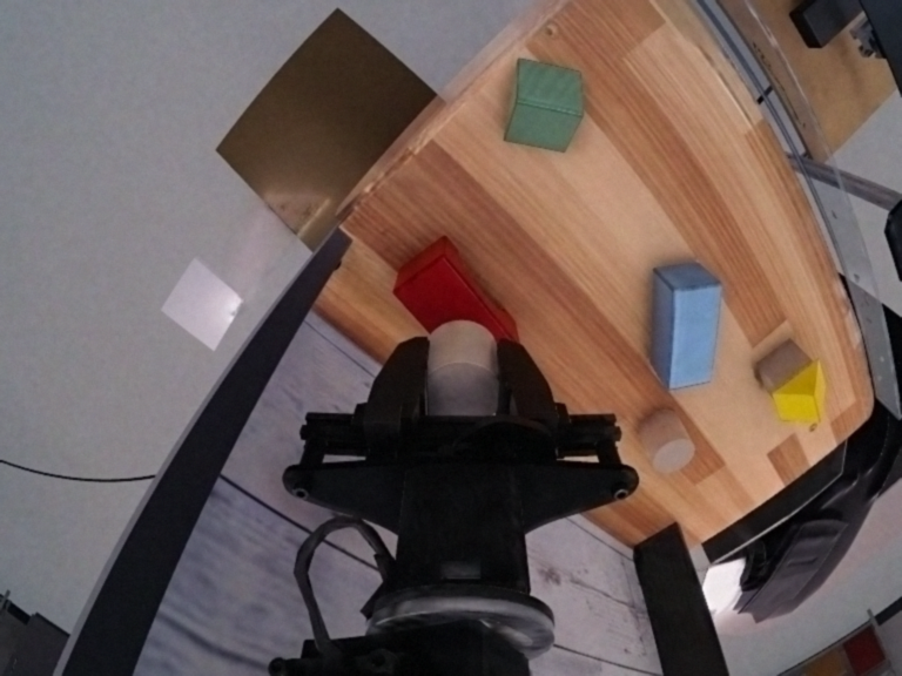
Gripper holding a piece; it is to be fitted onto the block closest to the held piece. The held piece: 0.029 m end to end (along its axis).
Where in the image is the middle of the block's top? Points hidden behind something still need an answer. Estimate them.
(459, 323)

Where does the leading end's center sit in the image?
(461, 351)

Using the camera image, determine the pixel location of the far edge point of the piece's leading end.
(461, 380)

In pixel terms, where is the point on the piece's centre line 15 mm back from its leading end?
(461, 373)

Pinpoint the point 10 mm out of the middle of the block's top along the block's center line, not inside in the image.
(459, 334)

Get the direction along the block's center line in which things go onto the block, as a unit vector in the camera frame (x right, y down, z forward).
[0.01, -0.50, 0.87]

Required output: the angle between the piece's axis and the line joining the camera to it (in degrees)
32

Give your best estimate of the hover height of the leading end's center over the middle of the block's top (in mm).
27.8

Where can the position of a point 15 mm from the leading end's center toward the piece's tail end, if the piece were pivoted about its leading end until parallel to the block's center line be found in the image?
(461, 372)

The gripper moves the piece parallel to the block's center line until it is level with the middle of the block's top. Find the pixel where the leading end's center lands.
(460, 318)

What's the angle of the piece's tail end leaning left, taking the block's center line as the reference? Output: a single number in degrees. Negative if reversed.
0

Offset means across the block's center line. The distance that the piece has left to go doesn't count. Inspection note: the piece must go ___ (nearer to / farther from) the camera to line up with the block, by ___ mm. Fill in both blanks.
Farther from, 2.3 mm

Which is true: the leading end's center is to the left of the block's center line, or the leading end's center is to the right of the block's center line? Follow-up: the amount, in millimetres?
0.7 mm right
